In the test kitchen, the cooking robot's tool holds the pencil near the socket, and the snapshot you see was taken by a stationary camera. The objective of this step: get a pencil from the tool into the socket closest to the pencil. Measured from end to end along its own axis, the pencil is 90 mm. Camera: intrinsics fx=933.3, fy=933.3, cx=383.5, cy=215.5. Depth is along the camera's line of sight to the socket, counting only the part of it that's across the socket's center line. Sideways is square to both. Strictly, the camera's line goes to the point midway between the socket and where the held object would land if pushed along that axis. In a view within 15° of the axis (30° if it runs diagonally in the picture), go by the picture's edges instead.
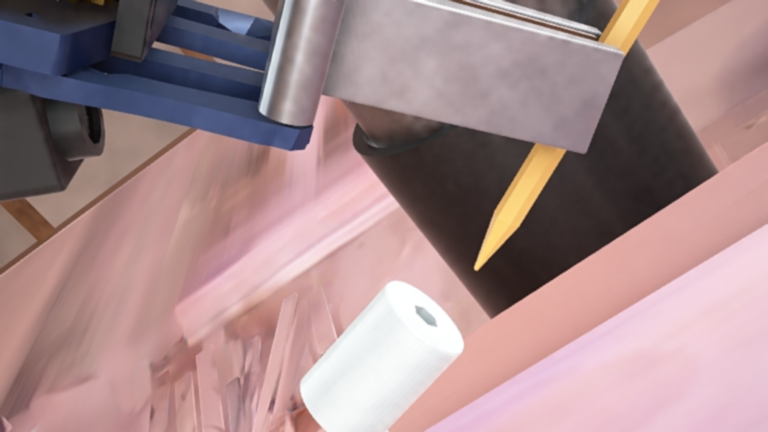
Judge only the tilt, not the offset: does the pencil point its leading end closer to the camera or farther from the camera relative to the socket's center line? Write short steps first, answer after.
If it were straight, the pencil would be seen about 74° from end-on
It's seen about 70° from end-on
Its tail end leans 74 - 70 = 4° closer to the camera, so its leading end points farther from the camera
Answer: Farther

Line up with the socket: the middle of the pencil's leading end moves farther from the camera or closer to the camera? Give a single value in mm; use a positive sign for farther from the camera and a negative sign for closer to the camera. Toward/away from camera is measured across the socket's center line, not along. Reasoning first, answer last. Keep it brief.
Leading end at [475, 269], socket at [426, 316]
Gap along the axis ≈ 17.3 mm
Pushed straight in, it lands at [426, 321]
Its miss has a component of 3.8 px closer to the camera
Scale that way ≈ 1.49 px/mm
Offset = 3.8 / 1.49 = 2.6 mm
Answer: +2.6

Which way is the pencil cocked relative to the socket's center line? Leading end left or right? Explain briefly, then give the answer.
Leading end at [475, 269]
50 mm back along its center line: [593, 77]
If it were straight, that would be at [631, 102]
The difference has a component of 44.2 px left
At about 4.81 px/mm, that's 44.2 / 4.81 = 9.2 mm
Its tail end leans asin(9.2 / 50) = 11° that way, so its leading end points right
Answer: Right

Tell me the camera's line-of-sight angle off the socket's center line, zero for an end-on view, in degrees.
70 degrees

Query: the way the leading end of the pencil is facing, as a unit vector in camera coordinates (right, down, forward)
[-0.46, 0.82, 0.35]

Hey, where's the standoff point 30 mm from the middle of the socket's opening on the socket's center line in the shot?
[511, 224]

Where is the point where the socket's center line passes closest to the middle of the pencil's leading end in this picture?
[474, 264]
